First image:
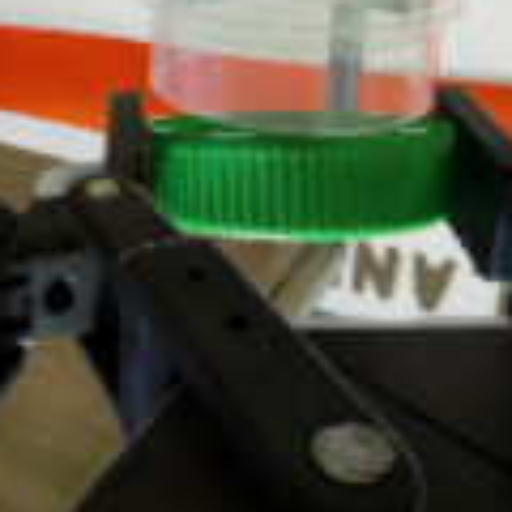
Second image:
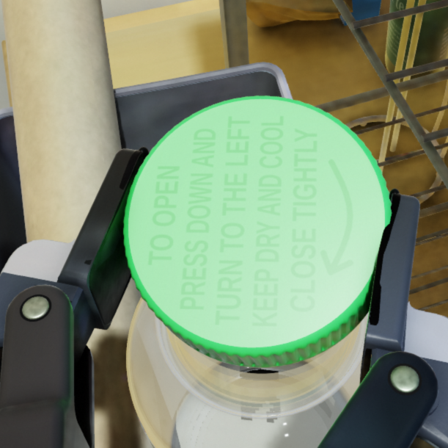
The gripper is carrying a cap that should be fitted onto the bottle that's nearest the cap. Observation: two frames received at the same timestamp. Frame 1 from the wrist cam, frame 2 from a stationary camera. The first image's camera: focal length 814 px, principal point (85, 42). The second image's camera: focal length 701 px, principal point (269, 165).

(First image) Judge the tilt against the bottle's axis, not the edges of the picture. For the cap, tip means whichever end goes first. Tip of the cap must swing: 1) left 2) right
2

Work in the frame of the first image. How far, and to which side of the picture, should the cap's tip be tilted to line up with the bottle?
4.6° to the right

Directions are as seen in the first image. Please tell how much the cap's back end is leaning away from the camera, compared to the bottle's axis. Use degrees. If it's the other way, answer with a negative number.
-16.0

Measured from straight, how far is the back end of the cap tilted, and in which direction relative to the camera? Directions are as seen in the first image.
16.0°, toward the camera

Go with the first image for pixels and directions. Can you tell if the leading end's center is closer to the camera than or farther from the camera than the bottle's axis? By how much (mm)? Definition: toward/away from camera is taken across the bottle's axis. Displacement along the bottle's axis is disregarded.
5.8 mm farther

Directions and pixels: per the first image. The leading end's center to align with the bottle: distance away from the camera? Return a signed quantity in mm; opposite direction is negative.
-5.8
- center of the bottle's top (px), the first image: (286, 85)
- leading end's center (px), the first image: (284, 121)
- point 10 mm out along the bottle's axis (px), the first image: (283, 136)
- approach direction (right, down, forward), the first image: [-0.01, -0.96, -0.27]
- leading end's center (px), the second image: (262, 236)
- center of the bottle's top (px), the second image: (262, 276)
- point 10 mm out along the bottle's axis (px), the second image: (261, 256)
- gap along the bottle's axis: 9.2 mm
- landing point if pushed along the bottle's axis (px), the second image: (263, 255)
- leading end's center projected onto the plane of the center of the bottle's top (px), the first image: (286, 76)

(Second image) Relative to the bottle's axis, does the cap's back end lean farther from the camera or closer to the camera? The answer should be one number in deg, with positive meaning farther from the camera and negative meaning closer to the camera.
-15.7

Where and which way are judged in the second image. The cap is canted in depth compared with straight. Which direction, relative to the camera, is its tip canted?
Away from the camera

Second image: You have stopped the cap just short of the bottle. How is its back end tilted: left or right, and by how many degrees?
Left, 5.4°
